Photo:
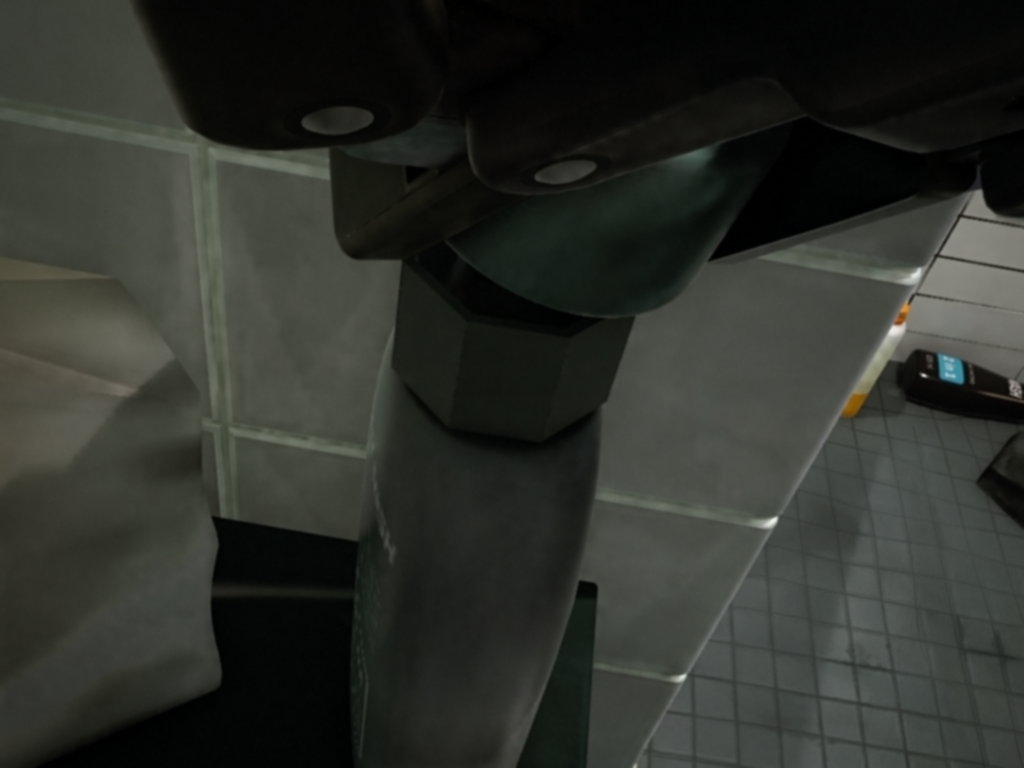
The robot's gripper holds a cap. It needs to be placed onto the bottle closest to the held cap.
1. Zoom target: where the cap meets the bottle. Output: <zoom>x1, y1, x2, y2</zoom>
<zoom>340, 0, 790, 450</zoom>
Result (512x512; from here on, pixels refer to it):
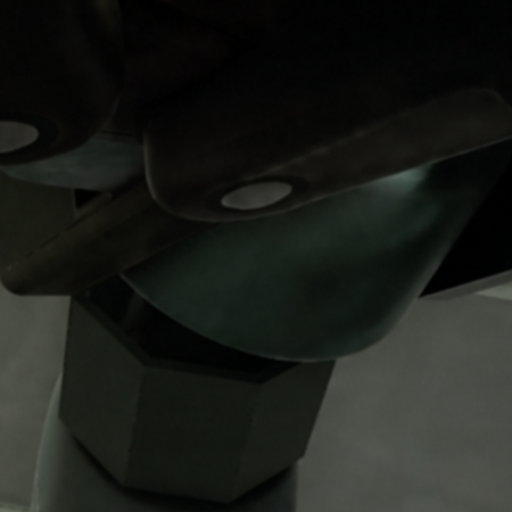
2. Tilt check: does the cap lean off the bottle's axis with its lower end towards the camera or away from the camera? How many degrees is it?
Towards, 2°
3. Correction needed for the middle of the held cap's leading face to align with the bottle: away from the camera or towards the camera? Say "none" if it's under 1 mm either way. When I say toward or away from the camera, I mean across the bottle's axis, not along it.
Away
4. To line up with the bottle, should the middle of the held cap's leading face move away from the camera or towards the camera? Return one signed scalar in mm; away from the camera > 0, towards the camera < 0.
5.3
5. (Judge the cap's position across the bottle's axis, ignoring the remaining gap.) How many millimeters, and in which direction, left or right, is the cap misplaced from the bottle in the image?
2.1 mm, right
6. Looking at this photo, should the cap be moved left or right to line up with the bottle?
It should be moved left.
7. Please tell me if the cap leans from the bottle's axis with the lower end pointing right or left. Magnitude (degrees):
Left, 12°
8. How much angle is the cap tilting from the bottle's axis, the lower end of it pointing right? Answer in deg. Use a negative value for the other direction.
-12
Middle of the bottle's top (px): (210, 280)
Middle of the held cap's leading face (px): (240, 234)
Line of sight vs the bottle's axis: 50°
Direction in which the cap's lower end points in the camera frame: [-0.35, 0.63, 0.70]
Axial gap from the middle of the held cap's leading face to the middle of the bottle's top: 11.2 mm
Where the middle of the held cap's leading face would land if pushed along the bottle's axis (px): (221, 316)
